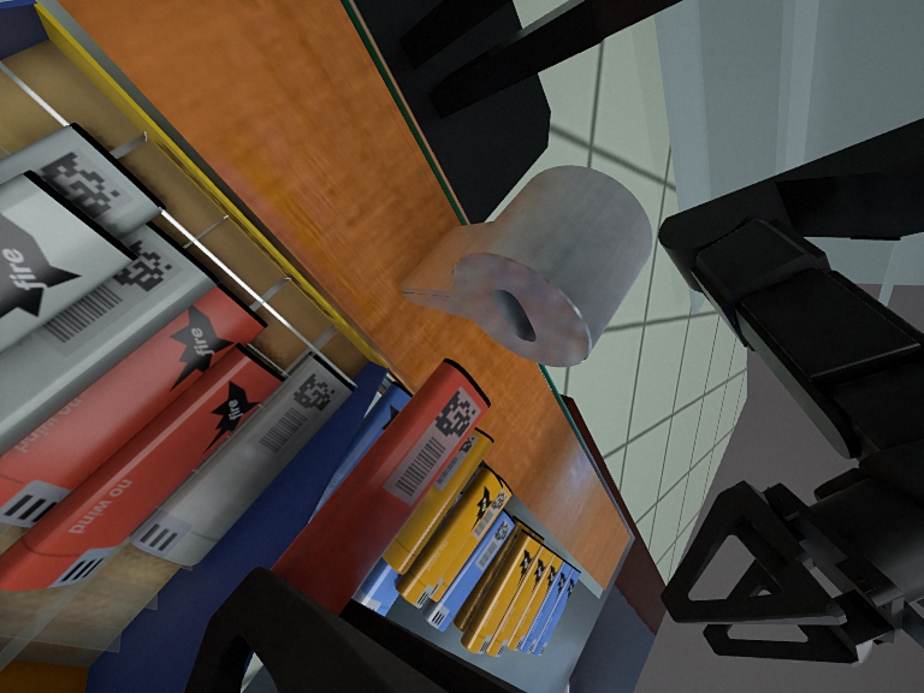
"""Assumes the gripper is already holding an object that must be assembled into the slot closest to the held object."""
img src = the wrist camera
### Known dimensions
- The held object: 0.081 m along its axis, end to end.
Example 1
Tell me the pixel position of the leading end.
[468, 382]

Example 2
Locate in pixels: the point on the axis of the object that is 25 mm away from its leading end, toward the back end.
[418, 447]

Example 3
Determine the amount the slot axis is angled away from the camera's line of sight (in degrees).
62

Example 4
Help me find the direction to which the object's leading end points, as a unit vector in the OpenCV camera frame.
[0.60, -0.74, 0.31]

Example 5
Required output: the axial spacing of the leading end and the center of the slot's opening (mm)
29

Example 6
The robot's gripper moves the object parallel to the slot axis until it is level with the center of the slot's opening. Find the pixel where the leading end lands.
[517, 317]

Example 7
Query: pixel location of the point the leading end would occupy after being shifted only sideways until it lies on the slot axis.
[466, 381]

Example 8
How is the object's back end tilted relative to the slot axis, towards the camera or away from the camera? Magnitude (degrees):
1° away

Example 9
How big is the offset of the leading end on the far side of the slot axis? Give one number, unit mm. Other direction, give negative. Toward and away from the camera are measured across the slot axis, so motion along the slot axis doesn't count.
-1

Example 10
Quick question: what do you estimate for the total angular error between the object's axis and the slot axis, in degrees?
1
